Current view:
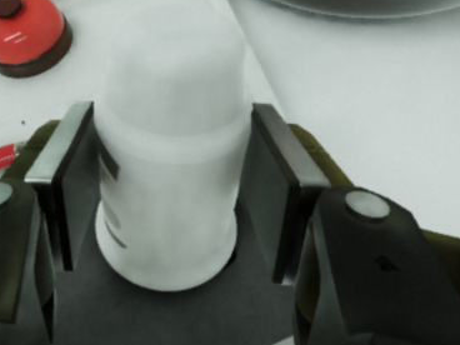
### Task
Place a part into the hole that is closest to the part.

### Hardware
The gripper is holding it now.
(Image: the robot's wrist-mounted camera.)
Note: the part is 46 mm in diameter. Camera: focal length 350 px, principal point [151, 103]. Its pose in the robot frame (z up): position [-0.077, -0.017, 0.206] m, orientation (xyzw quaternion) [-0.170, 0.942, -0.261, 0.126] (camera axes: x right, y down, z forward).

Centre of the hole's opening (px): [177, 214]
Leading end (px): [165, 219]
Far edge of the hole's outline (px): [180, 165]
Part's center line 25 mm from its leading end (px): [168, 168]
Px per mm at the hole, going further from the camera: 2.5
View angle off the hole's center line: 36 degrees
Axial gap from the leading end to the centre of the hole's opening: 2.6 mm
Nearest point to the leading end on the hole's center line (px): [177, 209]
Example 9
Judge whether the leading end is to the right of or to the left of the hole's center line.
Left
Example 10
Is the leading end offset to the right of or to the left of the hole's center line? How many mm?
3.8 mm left
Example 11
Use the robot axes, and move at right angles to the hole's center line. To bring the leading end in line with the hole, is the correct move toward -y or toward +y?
-y
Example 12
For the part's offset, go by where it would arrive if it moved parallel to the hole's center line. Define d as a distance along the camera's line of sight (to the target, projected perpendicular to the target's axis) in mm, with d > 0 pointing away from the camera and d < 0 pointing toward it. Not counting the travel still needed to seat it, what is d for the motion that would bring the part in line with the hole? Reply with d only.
4.3
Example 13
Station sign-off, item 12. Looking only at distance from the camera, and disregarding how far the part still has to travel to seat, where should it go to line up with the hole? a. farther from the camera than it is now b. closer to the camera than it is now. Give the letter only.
a
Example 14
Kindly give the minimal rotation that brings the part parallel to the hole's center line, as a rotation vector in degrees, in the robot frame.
[0, 0, 0]
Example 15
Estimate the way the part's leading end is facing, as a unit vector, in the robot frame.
[0.01, 0.37, -0.93]
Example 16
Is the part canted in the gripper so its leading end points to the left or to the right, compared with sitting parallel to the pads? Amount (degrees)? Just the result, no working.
1 degree left
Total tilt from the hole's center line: 0 degrees
